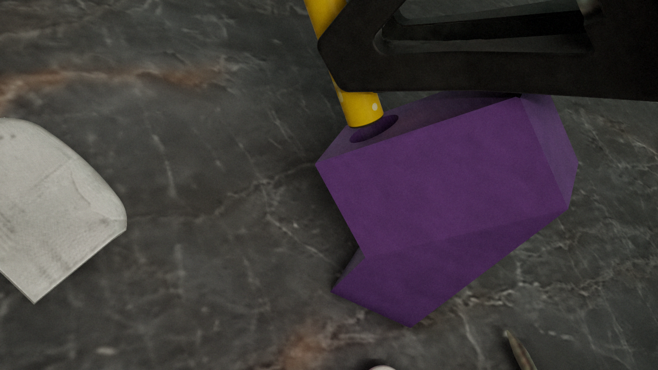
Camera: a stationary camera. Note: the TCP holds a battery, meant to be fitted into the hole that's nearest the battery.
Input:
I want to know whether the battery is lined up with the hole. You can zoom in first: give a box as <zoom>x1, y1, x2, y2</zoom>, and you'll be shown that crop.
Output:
<zoom>250, 0, 470, 220</zoom>
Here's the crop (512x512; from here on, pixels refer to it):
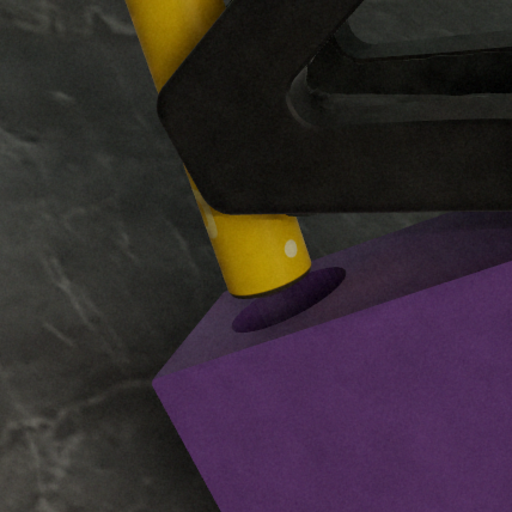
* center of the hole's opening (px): (288, 299)
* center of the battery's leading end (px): (273, 287)
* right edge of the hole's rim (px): (345, 270)
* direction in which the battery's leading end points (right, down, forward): [0.33, 0.87, 0.36]
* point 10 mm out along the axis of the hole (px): (250, 225)
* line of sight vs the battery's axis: 72°
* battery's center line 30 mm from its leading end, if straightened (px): (153, 52)
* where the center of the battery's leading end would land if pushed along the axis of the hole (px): (284, 309)
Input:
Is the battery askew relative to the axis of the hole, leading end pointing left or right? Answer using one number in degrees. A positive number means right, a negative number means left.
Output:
-8
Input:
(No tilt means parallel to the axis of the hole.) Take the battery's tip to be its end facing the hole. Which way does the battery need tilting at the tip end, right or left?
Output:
Right
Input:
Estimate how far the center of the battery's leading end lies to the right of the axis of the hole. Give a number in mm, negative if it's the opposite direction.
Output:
-0.9
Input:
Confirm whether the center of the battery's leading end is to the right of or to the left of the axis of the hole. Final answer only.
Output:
left
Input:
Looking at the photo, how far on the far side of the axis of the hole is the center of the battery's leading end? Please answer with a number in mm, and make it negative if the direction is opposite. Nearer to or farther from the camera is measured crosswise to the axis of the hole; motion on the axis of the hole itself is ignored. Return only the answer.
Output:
-3.2
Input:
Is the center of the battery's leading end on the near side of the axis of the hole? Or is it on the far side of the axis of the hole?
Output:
near side
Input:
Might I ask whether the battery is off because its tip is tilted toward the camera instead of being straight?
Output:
No
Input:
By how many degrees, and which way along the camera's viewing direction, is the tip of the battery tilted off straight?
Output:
3° away from the camera
